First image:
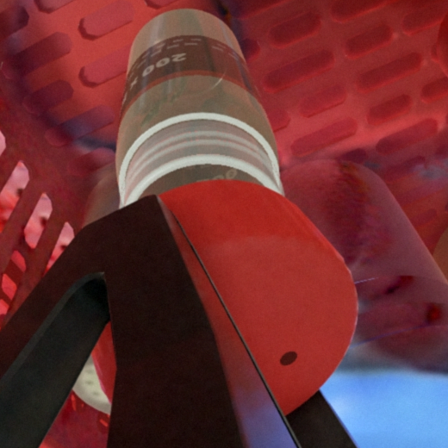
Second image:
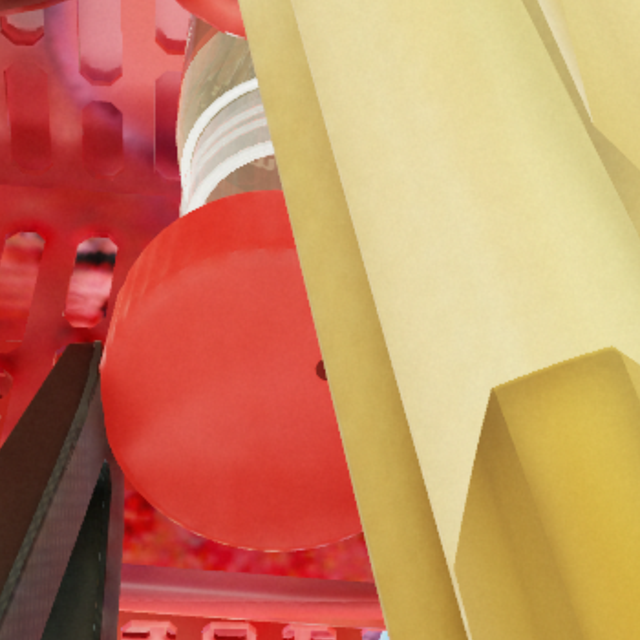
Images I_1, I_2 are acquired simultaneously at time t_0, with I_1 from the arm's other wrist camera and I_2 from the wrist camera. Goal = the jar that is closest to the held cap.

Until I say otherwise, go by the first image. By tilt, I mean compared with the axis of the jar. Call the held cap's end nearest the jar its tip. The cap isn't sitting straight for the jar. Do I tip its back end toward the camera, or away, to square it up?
Away
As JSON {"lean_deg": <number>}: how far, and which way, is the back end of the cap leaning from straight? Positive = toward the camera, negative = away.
{"lean_deg": 7}
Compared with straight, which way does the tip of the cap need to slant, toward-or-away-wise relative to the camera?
Toward the camera
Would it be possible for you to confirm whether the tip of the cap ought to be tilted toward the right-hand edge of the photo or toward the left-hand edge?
It ought to be tilted toward the right-hand edge.
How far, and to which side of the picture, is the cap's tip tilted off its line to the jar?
14° to the left
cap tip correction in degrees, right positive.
14
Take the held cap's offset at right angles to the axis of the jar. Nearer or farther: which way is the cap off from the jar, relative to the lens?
Nearer
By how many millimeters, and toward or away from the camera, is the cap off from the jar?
3.3 mm toward the camera.
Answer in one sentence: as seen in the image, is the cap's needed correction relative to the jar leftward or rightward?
Its needed correction is rightward.
